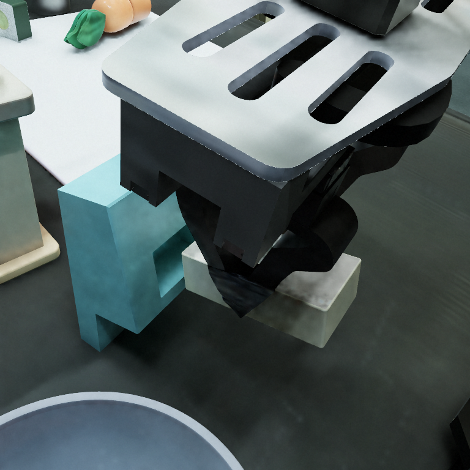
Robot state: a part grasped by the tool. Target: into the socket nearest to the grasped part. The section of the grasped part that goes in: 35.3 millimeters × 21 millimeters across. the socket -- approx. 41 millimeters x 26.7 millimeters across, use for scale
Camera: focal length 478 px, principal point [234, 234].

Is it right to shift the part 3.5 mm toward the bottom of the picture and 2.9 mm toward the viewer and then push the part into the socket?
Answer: Yes. It's already straight, so go ahead.
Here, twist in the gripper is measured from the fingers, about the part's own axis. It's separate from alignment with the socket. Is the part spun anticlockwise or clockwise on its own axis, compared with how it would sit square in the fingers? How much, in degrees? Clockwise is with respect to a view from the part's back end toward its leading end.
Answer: 6° clockwise
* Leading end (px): [204, 250]
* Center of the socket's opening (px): [184, 251]
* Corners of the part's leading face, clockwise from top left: [179, 252], [224, 214], [226, 249], [184, 288]
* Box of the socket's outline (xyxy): [152, 207, 211, 298]
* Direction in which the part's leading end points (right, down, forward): [-0.84, -0.29, 0.46]
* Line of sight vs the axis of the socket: 58°
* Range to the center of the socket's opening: 22.8 cm
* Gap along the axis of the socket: 8.6 mm
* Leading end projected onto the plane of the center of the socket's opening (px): [190, 245]
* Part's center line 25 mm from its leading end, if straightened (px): [250, 267]
